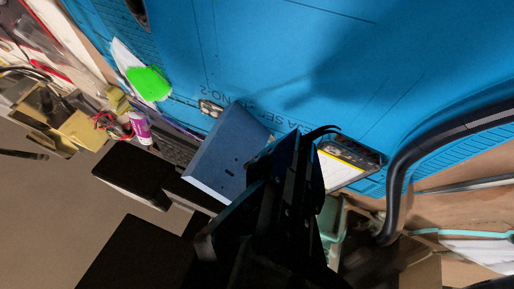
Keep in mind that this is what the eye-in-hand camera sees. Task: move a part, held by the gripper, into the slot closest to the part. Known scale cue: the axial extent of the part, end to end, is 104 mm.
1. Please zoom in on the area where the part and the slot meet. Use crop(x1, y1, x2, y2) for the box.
crop(190, 120, 290, 220)
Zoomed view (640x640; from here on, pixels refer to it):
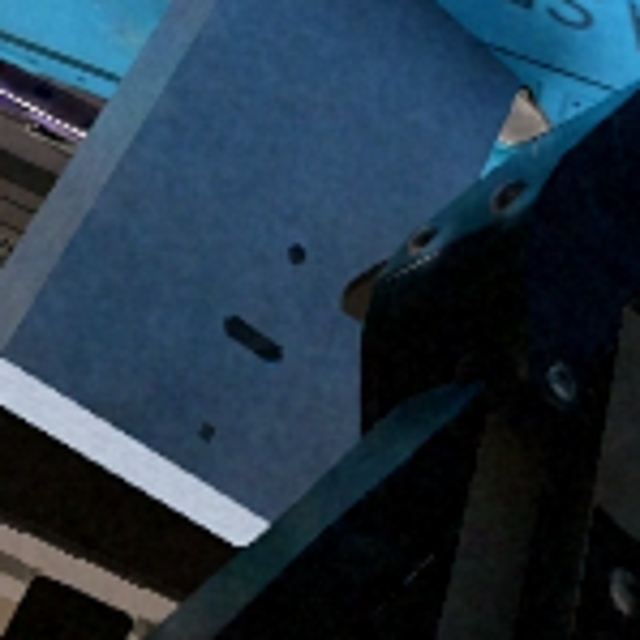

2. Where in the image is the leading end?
(351, 310)

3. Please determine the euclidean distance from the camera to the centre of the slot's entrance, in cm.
23.4 cm

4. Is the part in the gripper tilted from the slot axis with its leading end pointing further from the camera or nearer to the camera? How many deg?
Hard to tell from this view: probably between 20° nearer and 8° further. A closer look or another angle would help.

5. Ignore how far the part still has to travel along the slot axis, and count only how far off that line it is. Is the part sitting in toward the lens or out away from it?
out

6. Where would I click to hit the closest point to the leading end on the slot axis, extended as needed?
(340, 328)

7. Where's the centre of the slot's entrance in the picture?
(253, 340)

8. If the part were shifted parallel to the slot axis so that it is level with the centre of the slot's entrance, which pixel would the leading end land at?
(264, 323)

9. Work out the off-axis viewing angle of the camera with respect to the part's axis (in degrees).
41°

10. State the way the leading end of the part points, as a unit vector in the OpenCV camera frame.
[-0.64, 0.36, 0.68]

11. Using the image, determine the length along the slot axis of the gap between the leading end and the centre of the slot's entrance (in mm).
27 mm
